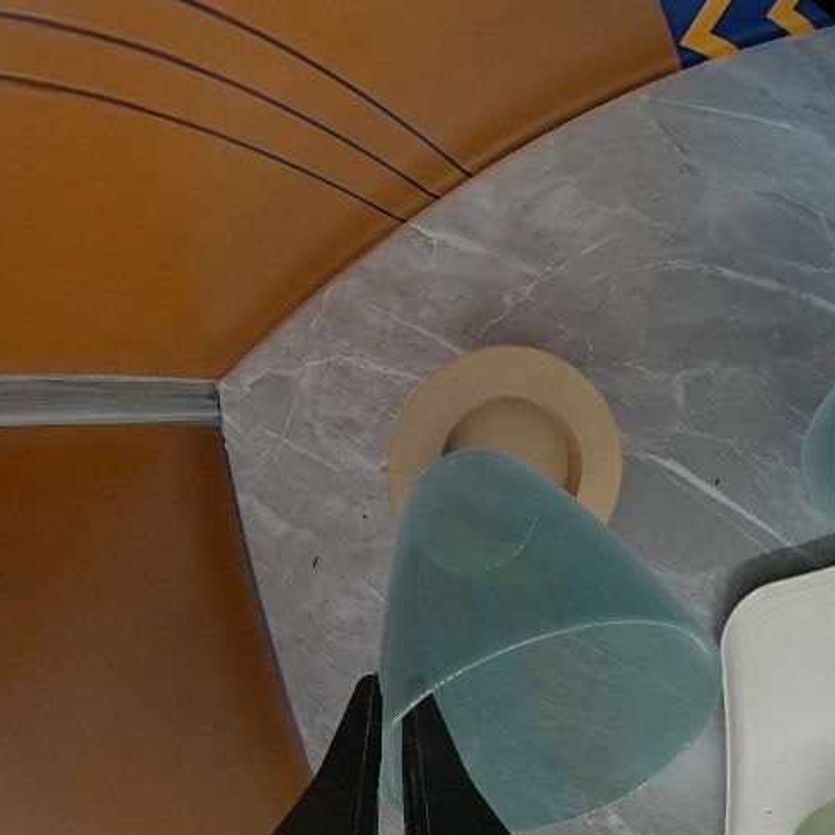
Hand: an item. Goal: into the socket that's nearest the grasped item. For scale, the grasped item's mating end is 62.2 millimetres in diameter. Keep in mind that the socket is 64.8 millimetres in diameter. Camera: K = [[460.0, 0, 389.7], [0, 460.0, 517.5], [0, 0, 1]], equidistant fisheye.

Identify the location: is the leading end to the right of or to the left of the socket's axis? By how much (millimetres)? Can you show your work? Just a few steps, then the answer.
Leading end at [473, 512], socket at [513, 470]
Gap along the axis ≈ 10.0 mm
Pushed straight in, it lands at [468, 506]
Its miss has a component of 43.7 px to the left
Scale that way ≈ 2.26 px/mm
Offset = 43.7 / 2.26 = 19.3 mm
=> 19.3 mm left
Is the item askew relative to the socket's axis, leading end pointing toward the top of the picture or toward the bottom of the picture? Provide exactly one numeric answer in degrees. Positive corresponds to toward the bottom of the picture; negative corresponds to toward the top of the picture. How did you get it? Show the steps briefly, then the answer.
Leading end at [473, 512]
50 mm back along its center line: [500, 584]
If it were straight, that would be at [504, 550]
The difference has a component of 35.1 px toward the bottom of the picture
At about 3.05 px/mm, that's 35.1 / 3.05 = 11.5 mm
Its tail end leans asin(11.5 / 50) = 13° that way, so its leading end points toward the top of the picture
=> -13
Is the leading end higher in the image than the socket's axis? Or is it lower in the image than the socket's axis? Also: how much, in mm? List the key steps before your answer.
Leading end at [473, 512], socket at [513, 470]
Gap along the axis ≈ 10.0 mm
Pushed straight in, it lands at [468, 506]
Its miss has a component of 36.2 px toward the bottom of the picture
Scale that way ≈ 2.31 px/mm
Offset = 36.2 / 2.31 = 15.7 mm
=> 15.7 mm lower
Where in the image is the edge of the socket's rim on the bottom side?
[509, 543]
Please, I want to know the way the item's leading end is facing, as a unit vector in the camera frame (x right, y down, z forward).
[-0.02, -0.46, 0.89]
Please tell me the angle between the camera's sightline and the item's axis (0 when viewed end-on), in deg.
29
